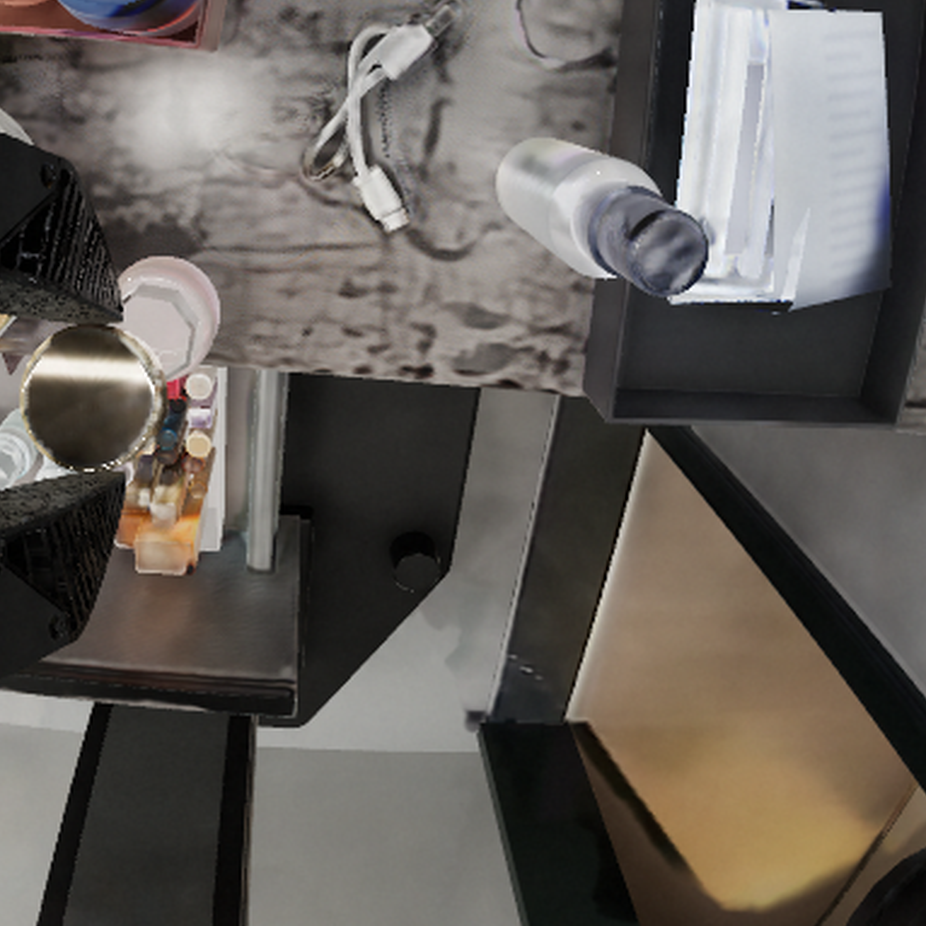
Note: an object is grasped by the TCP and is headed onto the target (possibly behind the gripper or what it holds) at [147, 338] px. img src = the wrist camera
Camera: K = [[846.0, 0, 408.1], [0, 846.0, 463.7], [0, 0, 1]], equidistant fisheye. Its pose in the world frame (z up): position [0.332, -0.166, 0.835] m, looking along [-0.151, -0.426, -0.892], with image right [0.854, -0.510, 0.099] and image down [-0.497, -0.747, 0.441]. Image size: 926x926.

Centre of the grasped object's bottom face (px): (100, 397)
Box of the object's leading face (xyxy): [34, 326, 168, 468]
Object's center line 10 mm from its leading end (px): (89, 398)
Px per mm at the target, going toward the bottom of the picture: 3.4
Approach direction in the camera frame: [-0.10, -0.44, 0.89]
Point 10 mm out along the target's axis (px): (140, 350)
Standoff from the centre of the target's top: 40.4 mm
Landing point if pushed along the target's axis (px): (133, 344)
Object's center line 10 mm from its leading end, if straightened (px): (90, 414)
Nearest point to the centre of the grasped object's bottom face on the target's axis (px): (115, 391)

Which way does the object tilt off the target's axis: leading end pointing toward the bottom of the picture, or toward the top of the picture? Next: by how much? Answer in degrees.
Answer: 21 degrees down

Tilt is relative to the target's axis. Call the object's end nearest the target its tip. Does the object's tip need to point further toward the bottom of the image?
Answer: No

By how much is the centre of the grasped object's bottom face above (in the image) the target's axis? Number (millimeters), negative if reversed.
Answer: -1.3

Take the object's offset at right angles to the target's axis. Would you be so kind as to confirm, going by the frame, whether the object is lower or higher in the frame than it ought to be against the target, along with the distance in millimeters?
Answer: Lower, 1.3 mm

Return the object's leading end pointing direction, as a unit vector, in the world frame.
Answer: [-0.21, -0.30, -0.93]

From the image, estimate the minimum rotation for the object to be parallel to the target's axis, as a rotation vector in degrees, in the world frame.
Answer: [17, -12, 0]

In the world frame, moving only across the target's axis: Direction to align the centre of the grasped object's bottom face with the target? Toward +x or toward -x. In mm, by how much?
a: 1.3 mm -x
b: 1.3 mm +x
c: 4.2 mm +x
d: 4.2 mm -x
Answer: c

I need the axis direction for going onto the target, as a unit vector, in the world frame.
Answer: [0.00, 0.00, -1.00]
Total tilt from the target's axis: 21 degrees
